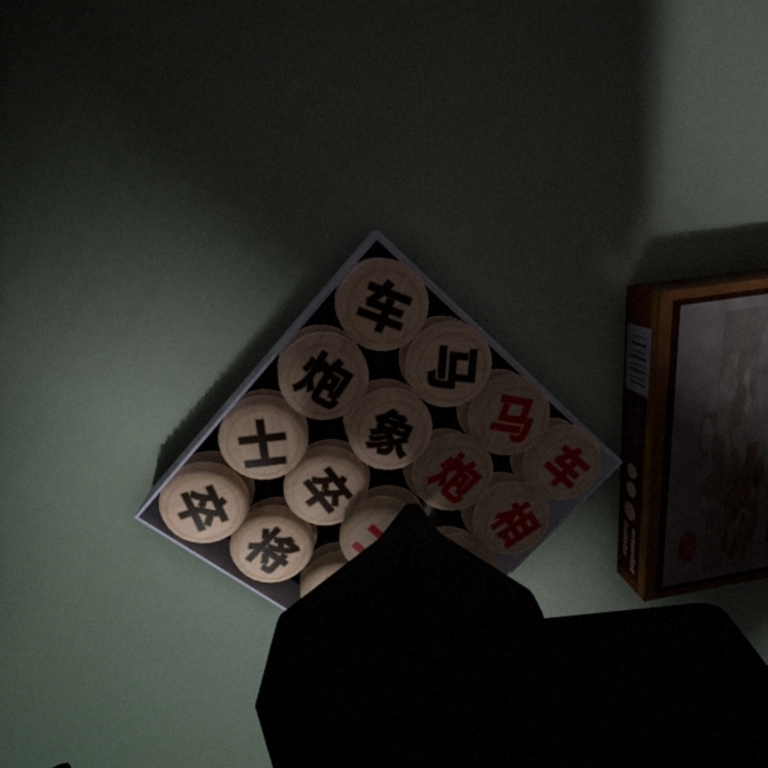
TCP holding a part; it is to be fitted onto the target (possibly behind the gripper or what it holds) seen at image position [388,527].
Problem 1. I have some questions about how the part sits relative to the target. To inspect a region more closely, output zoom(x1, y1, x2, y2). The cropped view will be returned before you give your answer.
zoom(270, 420, 450, 600)
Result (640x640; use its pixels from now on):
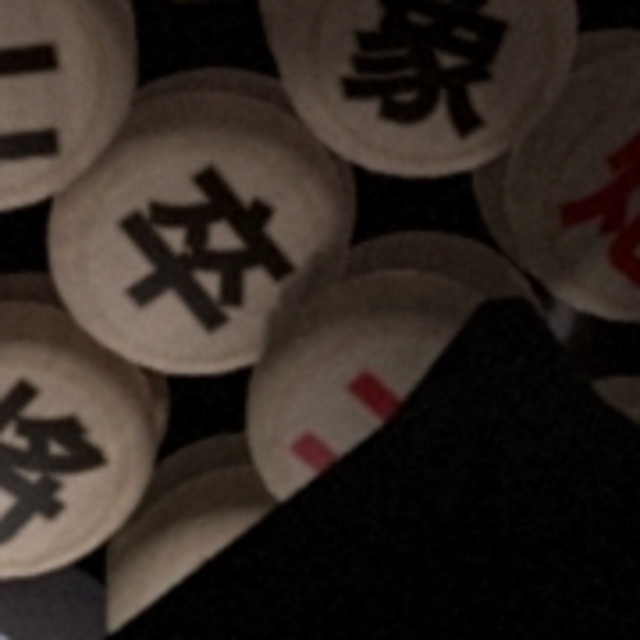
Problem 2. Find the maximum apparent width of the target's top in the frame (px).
259 px
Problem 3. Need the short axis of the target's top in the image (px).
220 px
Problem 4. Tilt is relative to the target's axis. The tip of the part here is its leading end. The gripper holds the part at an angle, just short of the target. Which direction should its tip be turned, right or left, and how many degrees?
Left, 5 degrees
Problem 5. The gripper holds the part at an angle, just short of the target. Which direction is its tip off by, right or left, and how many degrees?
Right, 5 degrees
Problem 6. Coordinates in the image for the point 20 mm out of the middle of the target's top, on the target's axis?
(455, 507)
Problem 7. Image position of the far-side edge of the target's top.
(448, 488)
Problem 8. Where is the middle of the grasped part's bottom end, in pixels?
(395, 386)
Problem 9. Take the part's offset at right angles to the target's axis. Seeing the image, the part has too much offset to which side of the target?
The left
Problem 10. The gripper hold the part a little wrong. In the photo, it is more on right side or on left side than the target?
Left side
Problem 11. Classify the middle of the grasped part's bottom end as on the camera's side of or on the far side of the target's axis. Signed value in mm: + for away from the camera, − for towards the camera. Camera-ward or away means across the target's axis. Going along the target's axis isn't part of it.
-6
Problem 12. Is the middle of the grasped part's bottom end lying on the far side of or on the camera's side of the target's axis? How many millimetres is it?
camera's side, 6 mm
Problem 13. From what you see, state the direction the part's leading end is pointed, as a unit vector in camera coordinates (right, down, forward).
[-0.05, -0.30, 0.95]
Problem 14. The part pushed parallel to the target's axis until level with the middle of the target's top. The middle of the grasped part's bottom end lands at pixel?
(383, 339)
